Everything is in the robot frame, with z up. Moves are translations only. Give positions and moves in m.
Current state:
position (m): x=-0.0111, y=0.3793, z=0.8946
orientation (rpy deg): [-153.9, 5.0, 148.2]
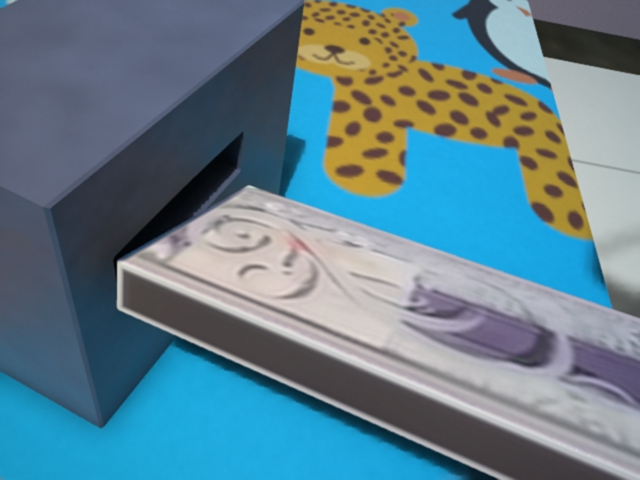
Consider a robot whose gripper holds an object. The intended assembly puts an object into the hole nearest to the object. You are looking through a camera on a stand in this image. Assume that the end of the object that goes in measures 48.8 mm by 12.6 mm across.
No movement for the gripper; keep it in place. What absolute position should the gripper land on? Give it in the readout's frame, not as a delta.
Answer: x=-0.0111, y=0.3793, z=0.8946
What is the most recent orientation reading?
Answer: [-153.9, 5.0, 148.2]
